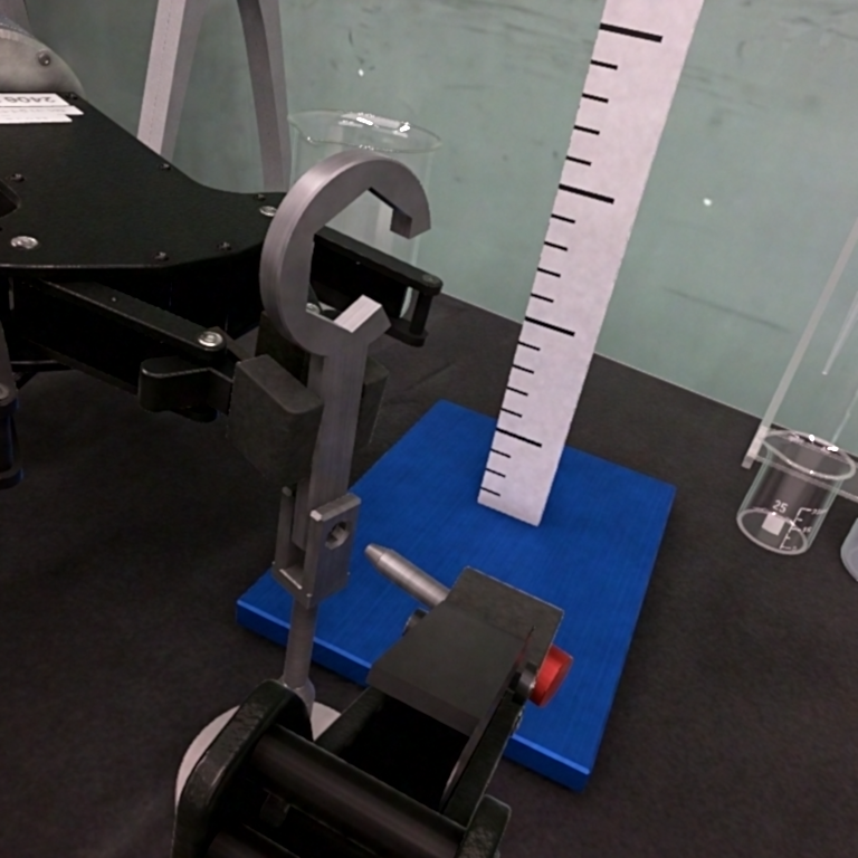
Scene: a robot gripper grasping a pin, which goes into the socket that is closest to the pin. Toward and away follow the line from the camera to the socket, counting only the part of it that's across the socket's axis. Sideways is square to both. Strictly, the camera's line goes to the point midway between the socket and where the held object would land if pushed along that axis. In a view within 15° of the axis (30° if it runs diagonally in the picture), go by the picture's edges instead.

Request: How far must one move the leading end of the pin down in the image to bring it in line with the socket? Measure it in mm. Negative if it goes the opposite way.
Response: 1.5
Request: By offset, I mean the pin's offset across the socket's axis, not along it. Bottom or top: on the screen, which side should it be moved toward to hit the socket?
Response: bottom
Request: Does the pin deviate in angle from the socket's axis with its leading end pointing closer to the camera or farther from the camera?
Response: closer
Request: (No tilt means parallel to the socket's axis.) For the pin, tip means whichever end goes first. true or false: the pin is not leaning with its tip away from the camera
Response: true
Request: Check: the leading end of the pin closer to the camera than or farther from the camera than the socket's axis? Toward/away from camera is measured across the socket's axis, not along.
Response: closer
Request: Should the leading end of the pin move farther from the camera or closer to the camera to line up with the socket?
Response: farther
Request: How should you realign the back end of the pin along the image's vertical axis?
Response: Tilt it down
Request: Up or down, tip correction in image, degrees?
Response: Up 4°
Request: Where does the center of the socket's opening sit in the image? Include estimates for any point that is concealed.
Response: (338, 533)
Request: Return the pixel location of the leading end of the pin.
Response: (368, 548)
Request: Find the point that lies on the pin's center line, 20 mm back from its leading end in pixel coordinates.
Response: (448, 605)
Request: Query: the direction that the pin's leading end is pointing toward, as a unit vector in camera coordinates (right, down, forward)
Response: [-0.78, -0.46, 0.43]
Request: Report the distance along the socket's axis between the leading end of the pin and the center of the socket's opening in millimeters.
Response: 11.2 mm
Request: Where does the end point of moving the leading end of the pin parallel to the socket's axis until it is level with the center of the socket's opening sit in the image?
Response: (330, 517)
